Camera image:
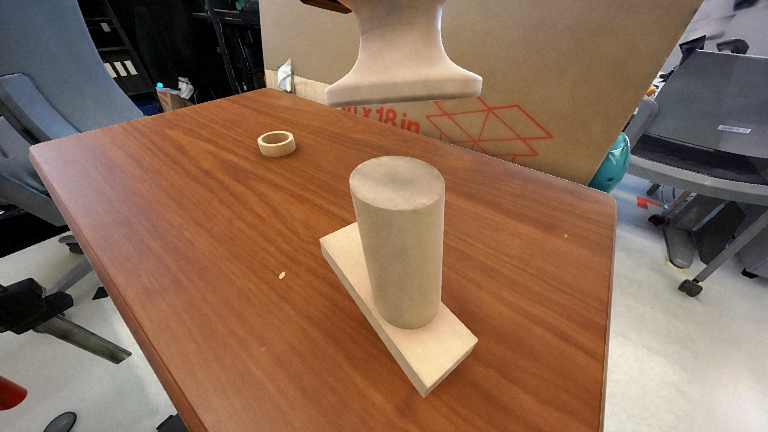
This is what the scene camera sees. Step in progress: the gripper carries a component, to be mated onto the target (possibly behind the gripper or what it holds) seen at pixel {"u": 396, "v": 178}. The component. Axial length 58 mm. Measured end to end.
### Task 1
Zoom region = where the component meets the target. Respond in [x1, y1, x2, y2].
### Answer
[250, 0, 540, 290]
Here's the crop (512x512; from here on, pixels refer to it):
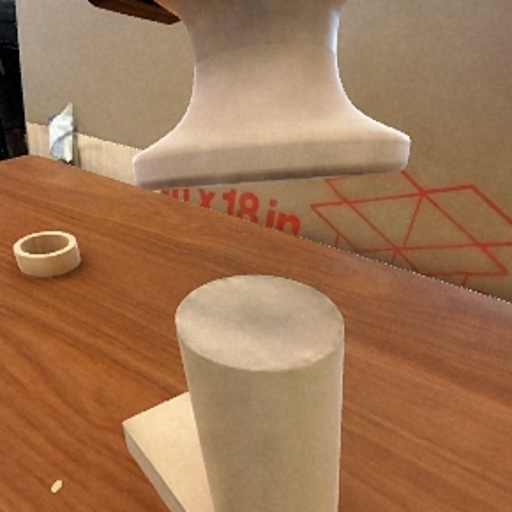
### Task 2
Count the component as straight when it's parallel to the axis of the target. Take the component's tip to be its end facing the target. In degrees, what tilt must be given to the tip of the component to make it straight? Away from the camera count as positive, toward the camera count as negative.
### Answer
+18°
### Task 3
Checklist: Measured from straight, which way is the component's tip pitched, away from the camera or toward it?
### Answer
The tip is pitched 18° toward the camera.
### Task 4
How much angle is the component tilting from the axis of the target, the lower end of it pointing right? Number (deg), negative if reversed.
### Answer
6
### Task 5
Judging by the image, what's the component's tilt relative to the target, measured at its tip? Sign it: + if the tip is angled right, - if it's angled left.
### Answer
6°
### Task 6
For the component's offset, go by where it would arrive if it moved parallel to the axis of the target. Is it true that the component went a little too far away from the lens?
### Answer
Yes
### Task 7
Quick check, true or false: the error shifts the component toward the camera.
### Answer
False
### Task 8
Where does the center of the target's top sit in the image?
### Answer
(259, 315)
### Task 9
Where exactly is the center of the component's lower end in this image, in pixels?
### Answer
(268, 182)
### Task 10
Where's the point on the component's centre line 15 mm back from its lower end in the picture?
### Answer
(264, 68)
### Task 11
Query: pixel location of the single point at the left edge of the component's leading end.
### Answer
(140, 191)
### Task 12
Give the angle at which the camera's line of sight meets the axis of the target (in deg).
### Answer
57
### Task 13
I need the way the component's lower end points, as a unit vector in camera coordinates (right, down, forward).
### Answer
[0.06, 0.91, 0.40]
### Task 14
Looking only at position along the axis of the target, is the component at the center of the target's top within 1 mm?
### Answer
No
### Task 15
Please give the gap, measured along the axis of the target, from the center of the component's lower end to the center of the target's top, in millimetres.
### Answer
22.4
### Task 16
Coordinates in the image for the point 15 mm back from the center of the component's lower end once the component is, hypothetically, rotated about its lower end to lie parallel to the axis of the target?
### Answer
(275, 66)
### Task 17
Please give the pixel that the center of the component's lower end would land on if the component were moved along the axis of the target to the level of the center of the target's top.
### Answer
(260, 304)
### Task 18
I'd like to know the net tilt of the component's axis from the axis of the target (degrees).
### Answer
19
